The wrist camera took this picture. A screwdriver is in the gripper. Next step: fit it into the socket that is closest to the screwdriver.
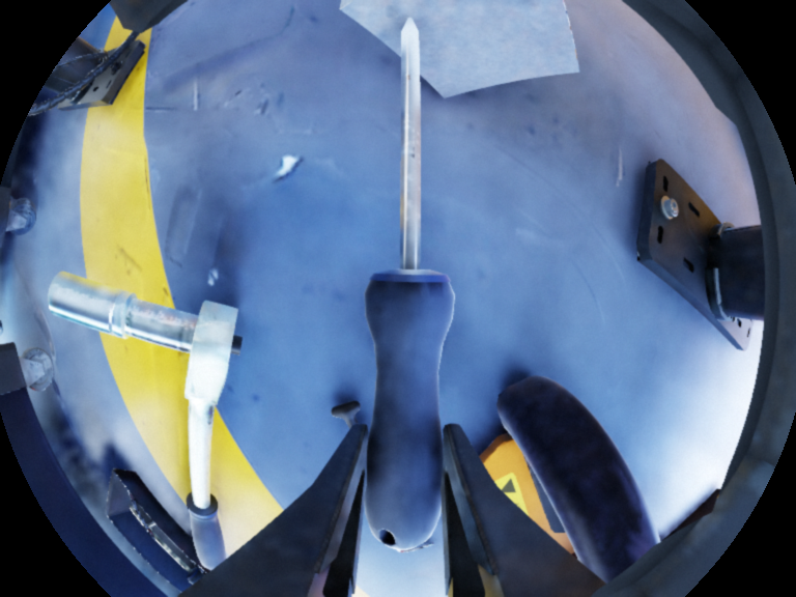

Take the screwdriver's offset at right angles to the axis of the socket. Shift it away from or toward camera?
Toward

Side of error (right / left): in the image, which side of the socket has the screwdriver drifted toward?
Right

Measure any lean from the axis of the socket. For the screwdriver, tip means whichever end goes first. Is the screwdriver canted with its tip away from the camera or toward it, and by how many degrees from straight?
Tip toward the camera, 4°

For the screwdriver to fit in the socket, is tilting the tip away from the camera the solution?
Yes
